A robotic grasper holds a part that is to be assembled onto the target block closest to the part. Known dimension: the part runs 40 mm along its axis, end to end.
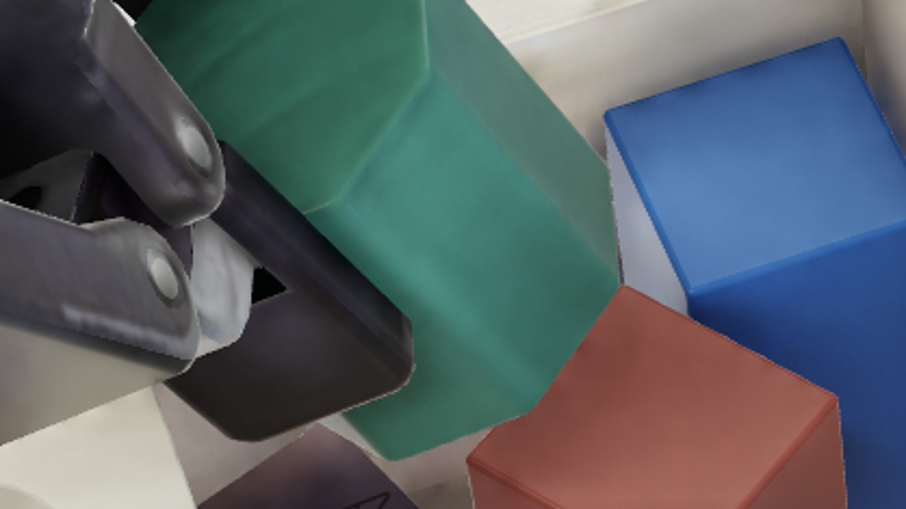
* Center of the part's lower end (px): (450, 288)
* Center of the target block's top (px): (651, 425)
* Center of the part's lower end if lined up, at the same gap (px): (621, 196)
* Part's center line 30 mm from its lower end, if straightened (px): (417, 96)

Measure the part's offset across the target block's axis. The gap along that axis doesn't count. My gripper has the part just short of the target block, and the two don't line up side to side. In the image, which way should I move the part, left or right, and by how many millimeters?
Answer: Right, 18.6 mm

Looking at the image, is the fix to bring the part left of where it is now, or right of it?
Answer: The fix is to bring it right.

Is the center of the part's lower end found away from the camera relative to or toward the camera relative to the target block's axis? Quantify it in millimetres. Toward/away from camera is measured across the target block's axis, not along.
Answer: Toward, 8.6 mm

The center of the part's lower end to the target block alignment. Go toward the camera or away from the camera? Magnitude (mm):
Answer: Away, 8.6 mm

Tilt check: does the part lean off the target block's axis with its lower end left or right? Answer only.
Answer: Right
